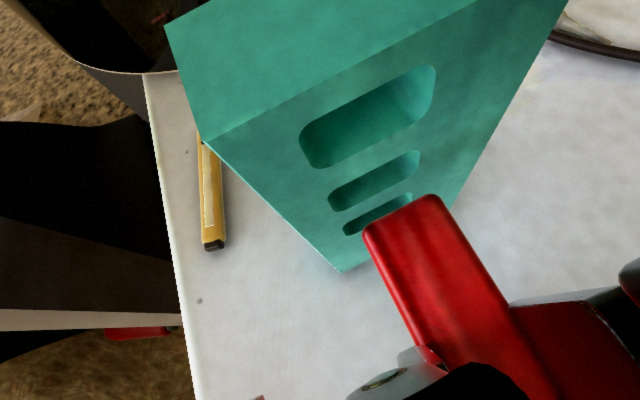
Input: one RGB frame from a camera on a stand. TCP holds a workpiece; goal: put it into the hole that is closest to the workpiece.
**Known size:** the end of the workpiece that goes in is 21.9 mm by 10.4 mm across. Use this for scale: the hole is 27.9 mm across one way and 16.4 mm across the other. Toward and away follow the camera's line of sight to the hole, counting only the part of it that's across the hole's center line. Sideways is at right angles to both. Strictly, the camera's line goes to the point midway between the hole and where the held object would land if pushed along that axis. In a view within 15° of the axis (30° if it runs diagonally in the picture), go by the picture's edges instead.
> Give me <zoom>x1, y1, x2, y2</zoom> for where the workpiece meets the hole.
<zoom>270, 90, 580, 400</zoom>
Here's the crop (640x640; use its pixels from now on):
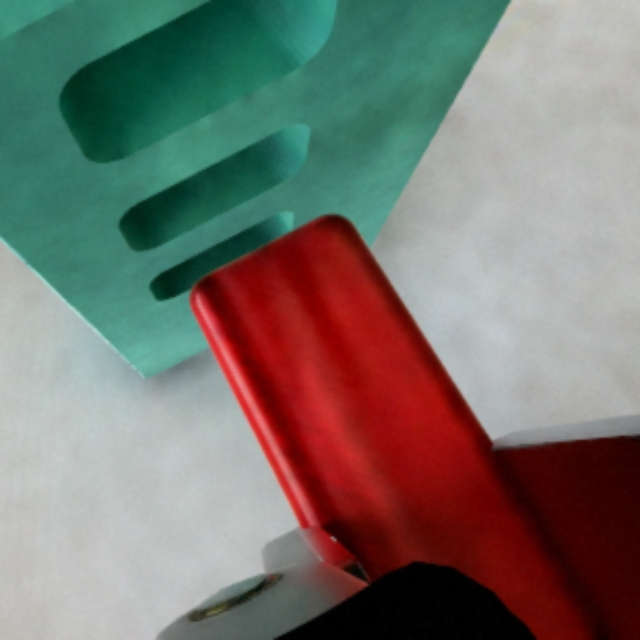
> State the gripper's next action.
Tilt the workpiece's tail end 8° nearer to the camera, pivoting on its leading end. Turn it 2° clockwise, as seen from its tail end. Shift the workpiece 0.2 cm further from the camera. Then slide it straight in.
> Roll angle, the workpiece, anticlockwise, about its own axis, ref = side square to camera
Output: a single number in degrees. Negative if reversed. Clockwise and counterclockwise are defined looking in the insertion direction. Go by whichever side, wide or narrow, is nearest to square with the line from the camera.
-8
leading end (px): [259, 250]
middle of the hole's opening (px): [216, 192]
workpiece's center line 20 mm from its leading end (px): [349, 402]
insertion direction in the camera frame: [-0.41, -0.81, 0.42]
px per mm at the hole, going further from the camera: 2.9
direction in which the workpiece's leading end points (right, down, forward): [-0.43, -0.85, 0.30]
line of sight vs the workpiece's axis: 81°
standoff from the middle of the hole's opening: 1.1 cm
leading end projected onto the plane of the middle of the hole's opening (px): [217, 183]
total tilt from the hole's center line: 8°
